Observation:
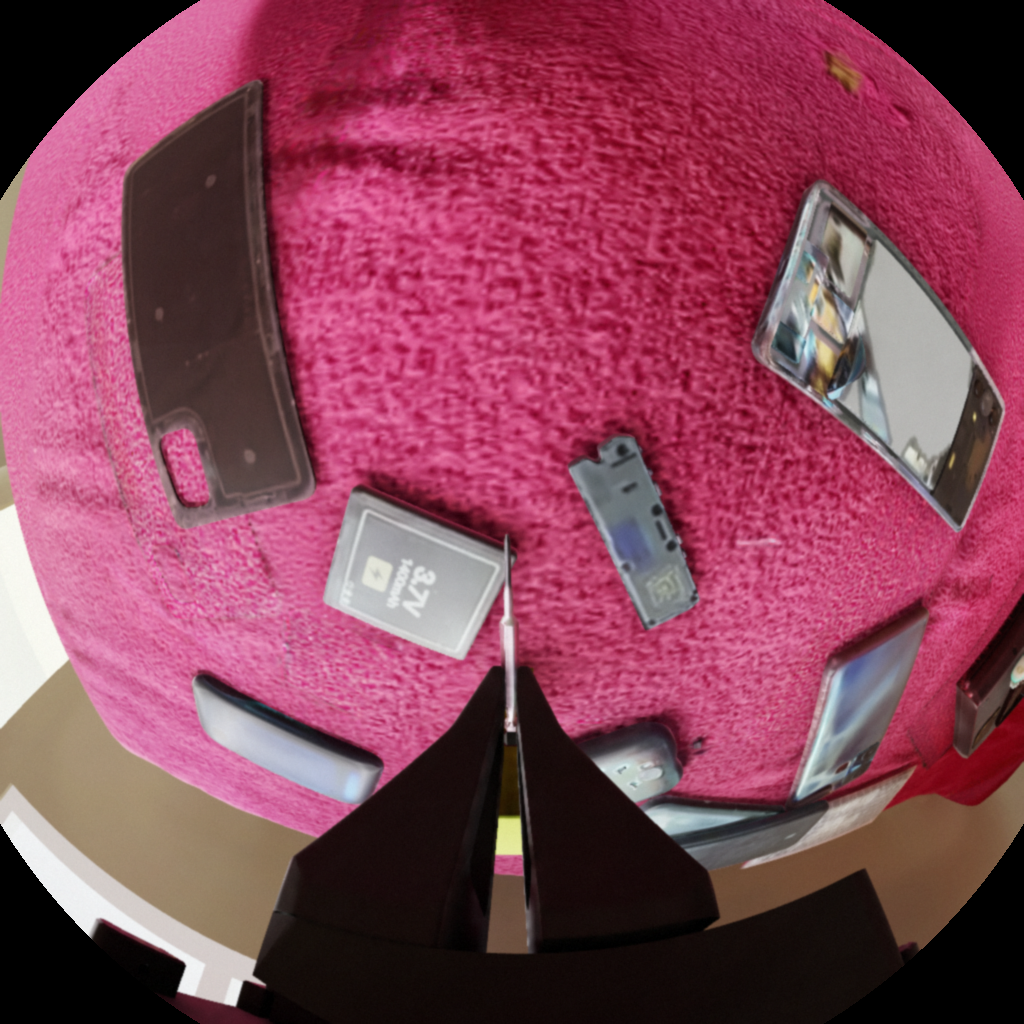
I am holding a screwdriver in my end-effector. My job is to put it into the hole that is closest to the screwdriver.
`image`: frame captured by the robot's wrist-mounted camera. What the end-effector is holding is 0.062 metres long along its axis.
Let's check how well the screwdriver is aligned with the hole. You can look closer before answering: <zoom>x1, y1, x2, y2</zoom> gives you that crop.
<zoom>450, 650, 570, 770</zoom>
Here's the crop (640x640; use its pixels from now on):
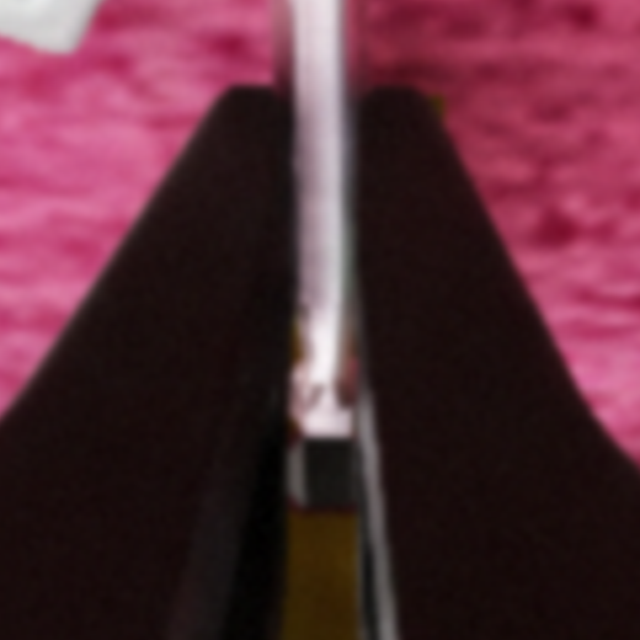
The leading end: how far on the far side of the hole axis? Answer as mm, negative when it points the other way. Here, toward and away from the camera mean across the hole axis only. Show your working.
Leading end at (329, 414), hole at (326, 471)
Gap along the axis ≈ 8.6 mm
Pushed straight in, it lands at (333, 505)
Its miss has a component of 34.0 px toward the camera
Scale that way ≈ 13.21 px/mm
Offset = 34.0 / 13.21 = 2.6 mm
Final answer: -2.6
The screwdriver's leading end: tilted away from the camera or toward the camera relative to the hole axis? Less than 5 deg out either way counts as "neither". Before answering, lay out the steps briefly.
If it were straight, the screwdriver would be seen about 39° from end-on
It's seen about 39° from end-on
Its tail end leans 39 - 39 = 0°
Final answer: neither
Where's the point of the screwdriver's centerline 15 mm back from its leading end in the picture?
(323, 232)
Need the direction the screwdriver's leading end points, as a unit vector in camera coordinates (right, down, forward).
[0.02, 0.93, 0.36]
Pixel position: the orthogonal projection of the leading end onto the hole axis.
(322, 380)
